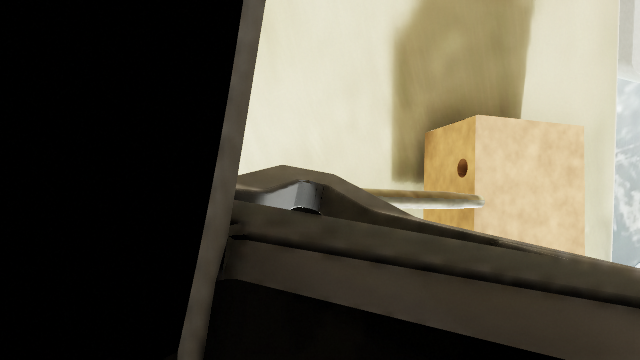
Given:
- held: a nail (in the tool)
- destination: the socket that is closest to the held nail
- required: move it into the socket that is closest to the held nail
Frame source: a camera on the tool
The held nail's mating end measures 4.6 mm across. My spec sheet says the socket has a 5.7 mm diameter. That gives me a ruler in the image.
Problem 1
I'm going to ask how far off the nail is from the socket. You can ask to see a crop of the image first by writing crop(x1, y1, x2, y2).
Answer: crop(390, 110, 570, 290)
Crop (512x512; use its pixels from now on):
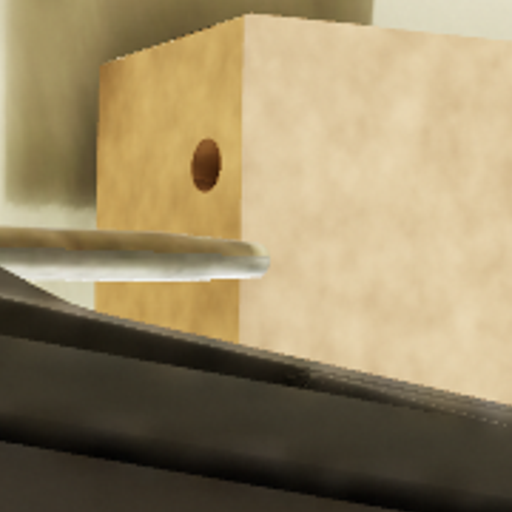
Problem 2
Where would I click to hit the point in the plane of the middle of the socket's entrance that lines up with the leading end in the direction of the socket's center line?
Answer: (265, 260)
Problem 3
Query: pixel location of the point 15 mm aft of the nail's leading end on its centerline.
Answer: (133, 256)
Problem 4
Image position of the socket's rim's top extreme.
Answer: (207, 137)
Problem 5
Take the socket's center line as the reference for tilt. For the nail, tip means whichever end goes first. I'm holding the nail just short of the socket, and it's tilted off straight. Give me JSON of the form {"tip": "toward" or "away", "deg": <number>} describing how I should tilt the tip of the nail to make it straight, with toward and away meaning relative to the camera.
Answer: {"tip": "toward", "deg": 10}
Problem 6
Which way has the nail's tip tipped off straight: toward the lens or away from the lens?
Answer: Away from the lens, by 10°.
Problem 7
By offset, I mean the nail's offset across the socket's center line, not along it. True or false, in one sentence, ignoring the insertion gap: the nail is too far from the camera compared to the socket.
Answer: False, it is not too far from the camera.
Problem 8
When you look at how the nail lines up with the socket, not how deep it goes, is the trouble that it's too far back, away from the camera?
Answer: No
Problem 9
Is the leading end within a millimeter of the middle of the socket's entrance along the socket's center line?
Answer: yes
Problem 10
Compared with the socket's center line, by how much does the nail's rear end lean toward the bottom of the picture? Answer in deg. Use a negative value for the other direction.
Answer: +1
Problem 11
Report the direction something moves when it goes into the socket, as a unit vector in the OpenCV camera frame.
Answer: [0.97, 0.06, 0.25]
